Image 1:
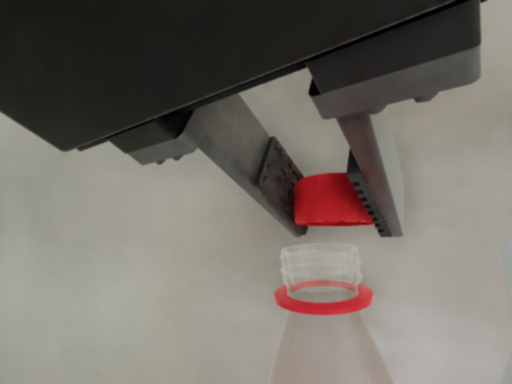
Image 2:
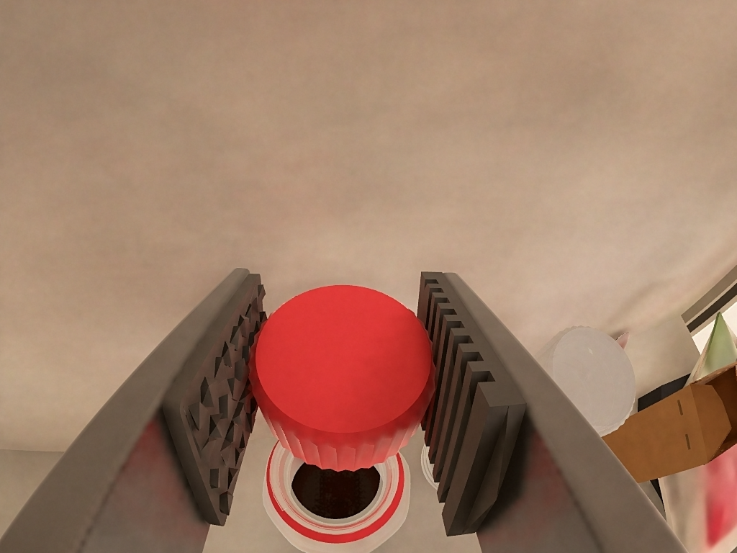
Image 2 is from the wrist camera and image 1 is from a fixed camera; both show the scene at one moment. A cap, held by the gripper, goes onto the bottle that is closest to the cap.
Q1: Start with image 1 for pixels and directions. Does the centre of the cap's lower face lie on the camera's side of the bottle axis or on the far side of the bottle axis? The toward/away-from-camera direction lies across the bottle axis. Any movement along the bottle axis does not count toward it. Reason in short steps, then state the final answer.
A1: Bottom at x=336, y=223, bottle at x=318, y=248
Gap along the axis ≈ 6.9 mm
Pushed straight on, it lands at x=337, y=242
Its miss has a component of 5.6 px away from the camera
Scale that way ≈ 0.46 px/mm
Offset = 5.6 / 0.46 = 12.2 mm
=> far side
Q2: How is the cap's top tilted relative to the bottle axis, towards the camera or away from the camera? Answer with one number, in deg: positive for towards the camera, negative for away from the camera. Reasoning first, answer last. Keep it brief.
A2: If it were straight, the cap would be seen about 85° from end-on
It's seen about 94° from end-on
Its top leans 94 - 85 = 9° away from the camera, so its bottom points towards the camera
=> -9
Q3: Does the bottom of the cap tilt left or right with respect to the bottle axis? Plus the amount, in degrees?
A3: 3° left
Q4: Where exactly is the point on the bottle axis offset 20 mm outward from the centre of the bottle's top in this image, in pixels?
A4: x=313, y=189
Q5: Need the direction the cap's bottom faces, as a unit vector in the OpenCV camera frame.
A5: [-0.01, 0.98, -0.17]
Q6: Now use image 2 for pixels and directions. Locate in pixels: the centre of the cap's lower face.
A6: x=343, y=396
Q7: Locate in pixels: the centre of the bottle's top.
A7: x=334, y=471
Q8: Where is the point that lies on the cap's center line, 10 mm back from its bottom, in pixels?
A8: x=343, y=370
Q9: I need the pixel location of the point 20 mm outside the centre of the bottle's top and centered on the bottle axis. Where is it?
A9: x=332, y=459
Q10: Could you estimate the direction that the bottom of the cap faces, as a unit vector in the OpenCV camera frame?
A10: [-0.06, 0.70, 0.71]
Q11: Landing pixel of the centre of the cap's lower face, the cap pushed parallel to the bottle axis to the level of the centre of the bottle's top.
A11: x=342, y=405
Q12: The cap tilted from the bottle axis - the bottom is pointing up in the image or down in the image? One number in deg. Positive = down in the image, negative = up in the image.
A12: 9
